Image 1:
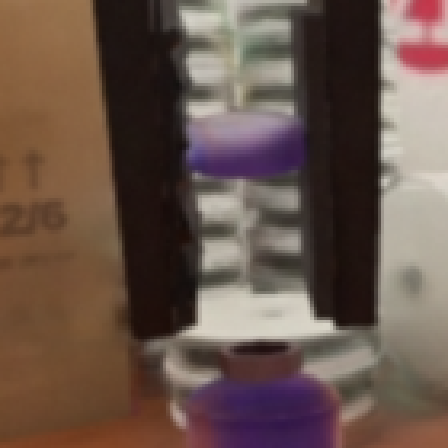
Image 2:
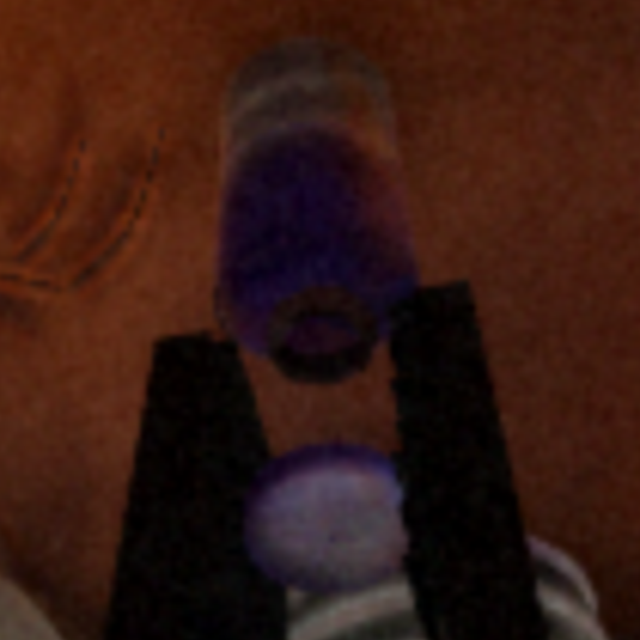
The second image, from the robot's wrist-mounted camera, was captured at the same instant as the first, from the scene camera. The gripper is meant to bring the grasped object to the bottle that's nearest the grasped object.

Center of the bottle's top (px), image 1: (260, 348)
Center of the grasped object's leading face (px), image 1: (246, 166)
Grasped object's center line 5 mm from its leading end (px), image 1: (244, 134)
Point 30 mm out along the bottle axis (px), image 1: (250, 162)
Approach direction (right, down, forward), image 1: [0.06, 1.00, 0.08]
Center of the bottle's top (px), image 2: (321, 347)
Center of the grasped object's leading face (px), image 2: (330, 498)
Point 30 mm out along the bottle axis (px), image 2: (336, 539)
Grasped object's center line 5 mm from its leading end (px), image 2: (330, 527)
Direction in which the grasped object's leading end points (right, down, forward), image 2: [0.01, -0.33, 0.94]
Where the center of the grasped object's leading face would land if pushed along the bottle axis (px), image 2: (316, 308)
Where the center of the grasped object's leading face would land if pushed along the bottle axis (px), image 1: (256, 358)
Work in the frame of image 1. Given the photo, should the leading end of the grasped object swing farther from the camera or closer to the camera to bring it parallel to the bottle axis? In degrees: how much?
13° closer
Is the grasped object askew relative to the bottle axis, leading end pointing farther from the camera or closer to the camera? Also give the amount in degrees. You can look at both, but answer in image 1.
13° farther
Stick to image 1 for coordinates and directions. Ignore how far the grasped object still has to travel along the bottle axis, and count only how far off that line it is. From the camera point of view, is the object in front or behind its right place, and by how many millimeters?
In front, 6.5 mm
